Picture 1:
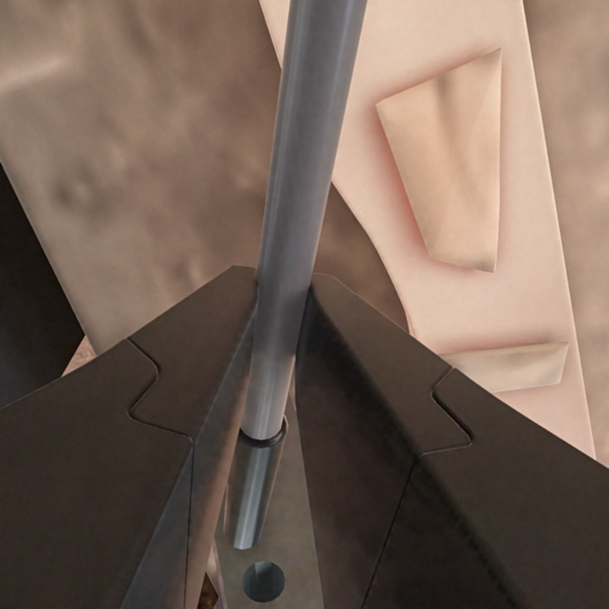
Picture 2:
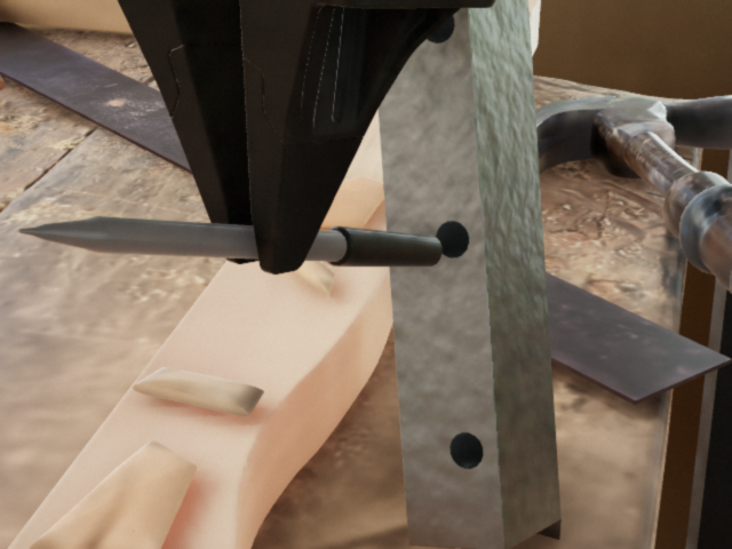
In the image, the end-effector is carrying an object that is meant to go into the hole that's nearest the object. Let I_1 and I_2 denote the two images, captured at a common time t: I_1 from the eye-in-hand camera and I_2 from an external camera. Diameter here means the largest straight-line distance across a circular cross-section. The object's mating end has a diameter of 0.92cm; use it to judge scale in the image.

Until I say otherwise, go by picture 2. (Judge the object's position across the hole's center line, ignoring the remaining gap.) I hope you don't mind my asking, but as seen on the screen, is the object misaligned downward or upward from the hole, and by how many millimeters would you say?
Downward, 2.2 mm
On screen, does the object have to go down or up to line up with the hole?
Up
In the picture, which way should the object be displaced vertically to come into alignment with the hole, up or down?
Up
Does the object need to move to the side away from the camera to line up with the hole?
Yes
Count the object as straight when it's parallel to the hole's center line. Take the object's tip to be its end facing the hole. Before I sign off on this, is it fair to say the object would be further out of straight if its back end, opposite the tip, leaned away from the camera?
Yes
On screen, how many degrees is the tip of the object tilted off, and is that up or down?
7°, down
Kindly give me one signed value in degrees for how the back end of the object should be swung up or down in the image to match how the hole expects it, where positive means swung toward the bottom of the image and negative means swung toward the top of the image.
+7°
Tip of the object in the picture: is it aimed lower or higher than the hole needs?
lower
